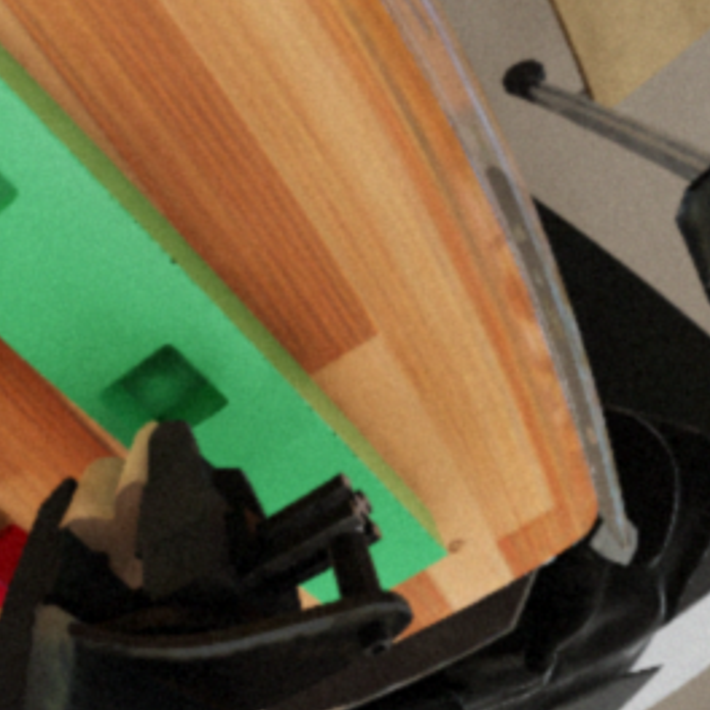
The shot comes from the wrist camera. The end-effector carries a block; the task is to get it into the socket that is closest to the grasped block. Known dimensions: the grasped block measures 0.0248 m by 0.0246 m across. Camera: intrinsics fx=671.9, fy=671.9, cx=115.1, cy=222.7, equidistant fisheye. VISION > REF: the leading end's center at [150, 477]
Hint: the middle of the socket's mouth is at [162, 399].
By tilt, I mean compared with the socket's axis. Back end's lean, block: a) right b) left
b
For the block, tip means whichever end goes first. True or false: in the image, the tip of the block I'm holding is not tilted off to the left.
True
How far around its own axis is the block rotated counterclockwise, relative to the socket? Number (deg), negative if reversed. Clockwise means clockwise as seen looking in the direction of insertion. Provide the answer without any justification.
+1.6
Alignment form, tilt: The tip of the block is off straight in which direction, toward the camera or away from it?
The tip is off straight by 10.1° away from the camera.
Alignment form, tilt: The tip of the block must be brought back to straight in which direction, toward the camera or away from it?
The tip must be brought back 10.1° toward the camera.
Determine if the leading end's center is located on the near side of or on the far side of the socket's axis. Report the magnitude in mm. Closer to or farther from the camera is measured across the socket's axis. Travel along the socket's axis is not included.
8.1 mm to the far side
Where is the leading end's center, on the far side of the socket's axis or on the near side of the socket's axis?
Far side
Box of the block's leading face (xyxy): [81, 417, 221, 531]
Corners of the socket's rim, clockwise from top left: [92, 395], [169, 341], [231, 402], [157, 451]
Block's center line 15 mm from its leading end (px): [140, 513]
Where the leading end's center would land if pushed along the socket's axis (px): [149, 423]
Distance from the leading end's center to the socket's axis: 8.9 mm
